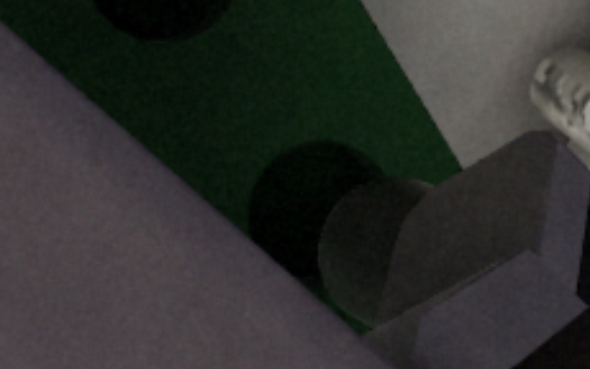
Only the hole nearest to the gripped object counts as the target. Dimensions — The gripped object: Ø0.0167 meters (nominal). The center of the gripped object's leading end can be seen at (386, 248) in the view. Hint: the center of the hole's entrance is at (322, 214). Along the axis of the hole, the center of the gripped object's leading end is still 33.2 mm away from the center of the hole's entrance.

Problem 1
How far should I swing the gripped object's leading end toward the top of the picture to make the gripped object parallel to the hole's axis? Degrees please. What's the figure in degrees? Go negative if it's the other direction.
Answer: -5

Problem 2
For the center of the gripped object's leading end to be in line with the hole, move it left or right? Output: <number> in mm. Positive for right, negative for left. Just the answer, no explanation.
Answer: 0
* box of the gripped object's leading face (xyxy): [315, 173, 454, 323]
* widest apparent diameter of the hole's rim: 151 px
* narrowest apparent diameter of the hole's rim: 146 px
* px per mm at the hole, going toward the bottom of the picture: 7.9
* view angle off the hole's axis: 14 degrees
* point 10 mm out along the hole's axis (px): (340, 223)
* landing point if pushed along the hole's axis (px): (320, 219)
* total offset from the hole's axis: 1 mm
